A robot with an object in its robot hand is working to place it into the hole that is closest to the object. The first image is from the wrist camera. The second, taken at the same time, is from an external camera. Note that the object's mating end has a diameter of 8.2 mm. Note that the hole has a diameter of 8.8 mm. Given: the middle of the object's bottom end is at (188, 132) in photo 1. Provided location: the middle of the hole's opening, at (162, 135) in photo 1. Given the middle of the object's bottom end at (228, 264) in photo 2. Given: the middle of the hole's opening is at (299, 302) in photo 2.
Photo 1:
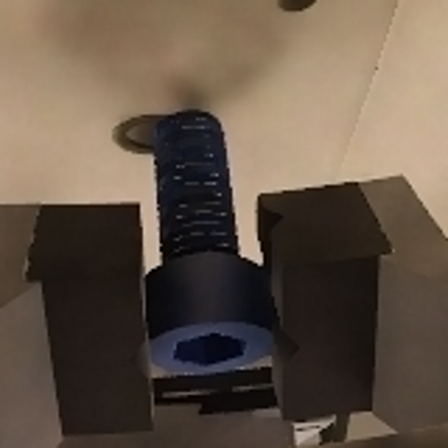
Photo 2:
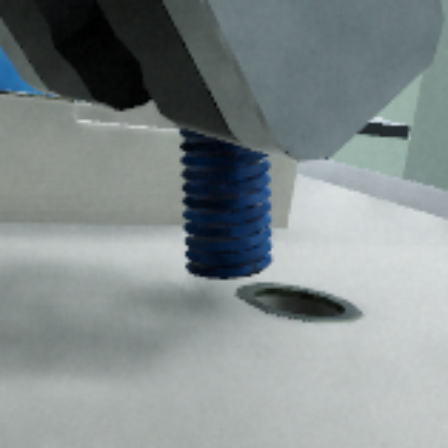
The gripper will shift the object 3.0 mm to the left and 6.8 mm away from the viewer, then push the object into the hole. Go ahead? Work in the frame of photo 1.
Not yet. Swing the object's rear end 13 degrees away from the viewer, pivoting on its leading end. Then make that move, and slide it straight in.
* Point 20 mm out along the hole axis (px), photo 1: (171, 289)
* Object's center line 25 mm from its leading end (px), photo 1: (208, 324)
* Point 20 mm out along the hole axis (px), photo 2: (335, 94)
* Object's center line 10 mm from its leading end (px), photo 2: (225, 160)
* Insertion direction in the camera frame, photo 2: [-0.16, 0.97, 0.17]
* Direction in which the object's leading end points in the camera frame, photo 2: [0.03, 0.96, 0.28]
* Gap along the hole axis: 3.0 mm
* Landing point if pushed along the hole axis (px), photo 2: (223, 295)
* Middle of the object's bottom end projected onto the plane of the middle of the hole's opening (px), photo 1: (186, 109)
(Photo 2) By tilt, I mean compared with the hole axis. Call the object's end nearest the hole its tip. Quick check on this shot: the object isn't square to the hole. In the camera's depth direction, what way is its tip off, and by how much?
Away from the camera, 8°
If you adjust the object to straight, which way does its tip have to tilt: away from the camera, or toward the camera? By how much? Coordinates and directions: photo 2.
Toward the camera, 8 degrees
